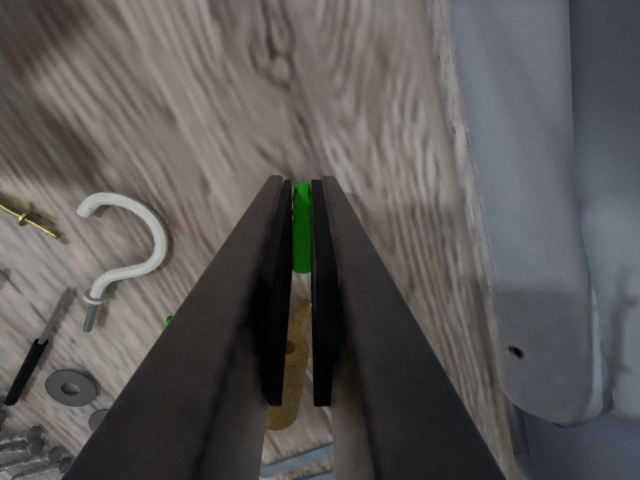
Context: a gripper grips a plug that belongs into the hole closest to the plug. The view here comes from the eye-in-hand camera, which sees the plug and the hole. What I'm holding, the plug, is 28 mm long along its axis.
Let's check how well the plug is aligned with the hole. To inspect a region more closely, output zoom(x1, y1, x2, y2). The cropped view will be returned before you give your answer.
zoom(210, 130, 450, 370)
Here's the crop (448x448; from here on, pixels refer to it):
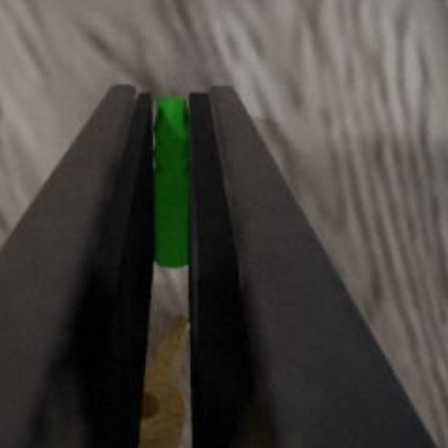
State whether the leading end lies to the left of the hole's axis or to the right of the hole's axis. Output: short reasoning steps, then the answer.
Leading end at [173, 258], hole at [140, 404]
Gap along the axis ≈ 32.0 mm
Pushed straight in, it lands at [149, 405]
Its miss has a component of 8.5 px right
Scale that way ≈ 5.19 px/mm
Offset = 8.5 / 5.19 = 1.6 mm
Final answer: Right
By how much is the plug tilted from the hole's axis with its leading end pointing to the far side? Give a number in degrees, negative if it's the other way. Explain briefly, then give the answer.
If it were straight, the plug would be seen about 63° from end-on
It's seen about 60° from end-on
Its back end leans 63 - 60 = 3° to the near side, so its leading end points to the far side
Final answer: 3
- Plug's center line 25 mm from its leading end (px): [172, 117]
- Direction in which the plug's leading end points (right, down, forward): [-0.02, 0.91, 0.41]
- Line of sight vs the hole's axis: 49°
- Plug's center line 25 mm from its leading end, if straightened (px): [196, 117]
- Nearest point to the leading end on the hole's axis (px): [163, 257]
